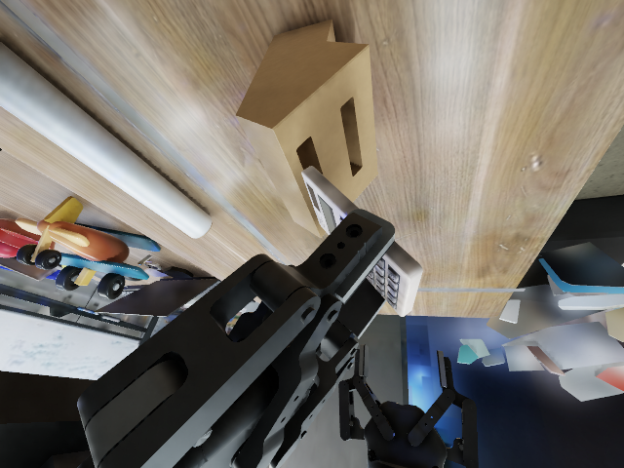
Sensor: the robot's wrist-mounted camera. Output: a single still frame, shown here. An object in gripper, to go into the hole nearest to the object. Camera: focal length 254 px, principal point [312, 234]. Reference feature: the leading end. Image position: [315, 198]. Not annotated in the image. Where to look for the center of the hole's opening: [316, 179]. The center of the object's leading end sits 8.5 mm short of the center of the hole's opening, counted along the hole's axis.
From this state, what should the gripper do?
Swing the object's rear end 14° toward the top of the picture and 8° away from the viewer, pivoting on its leading end. Move the object 11 mm toward the top of the picture and 2 mm away from the viewer. Then slide it straight in.
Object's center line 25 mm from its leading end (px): [337, 220]
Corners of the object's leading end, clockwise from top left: [299, 170], [311, 163], [328, 219], [319, 224]
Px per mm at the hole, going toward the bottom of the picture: 1.5
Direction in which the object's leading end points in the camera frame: [-0.51, -0.64, 0.58]
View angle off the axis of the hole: 53°
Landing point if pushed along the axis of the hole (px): [306, 193]
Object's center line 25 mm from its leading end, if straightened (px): [345, 213]
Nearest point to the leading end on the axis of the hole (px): [325, 183]
